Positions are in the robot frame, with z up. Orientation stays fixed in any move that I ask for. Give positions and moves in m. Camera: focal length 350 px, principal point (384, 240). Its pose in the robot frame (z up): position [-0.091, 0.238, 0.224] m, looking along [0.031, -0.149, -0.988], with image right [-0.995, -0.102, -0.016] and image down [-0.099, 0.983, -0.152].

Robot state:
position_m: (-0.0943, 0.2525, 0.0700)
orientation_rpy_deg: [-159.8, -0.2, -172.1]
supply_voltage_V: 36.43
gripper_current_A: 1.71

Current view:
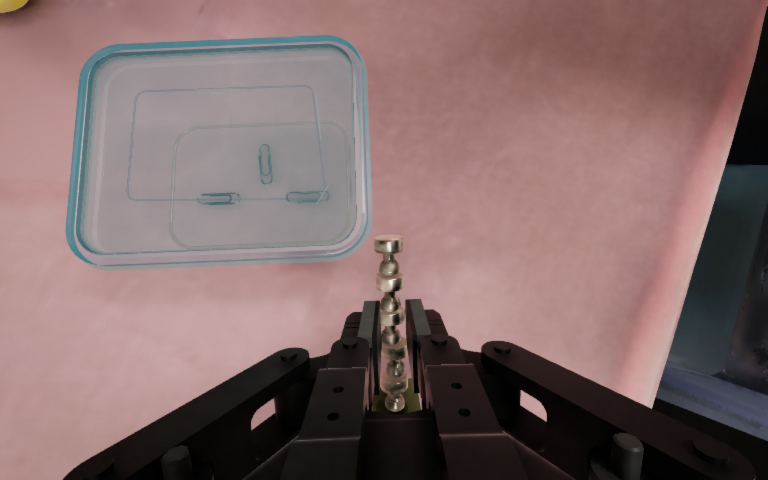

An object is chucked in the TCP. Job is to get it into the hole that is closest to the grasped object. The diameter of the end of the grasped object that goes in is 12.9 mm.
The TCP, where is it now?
(-0.0943, 0.2525, 0.0700)

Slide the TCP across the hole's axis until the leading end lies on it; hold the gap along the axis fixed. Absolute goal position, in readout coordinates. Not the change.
(-0.0925, 0.2528, 0.0701)

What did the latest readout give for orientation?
[-159.8, -0.2, -172.1]
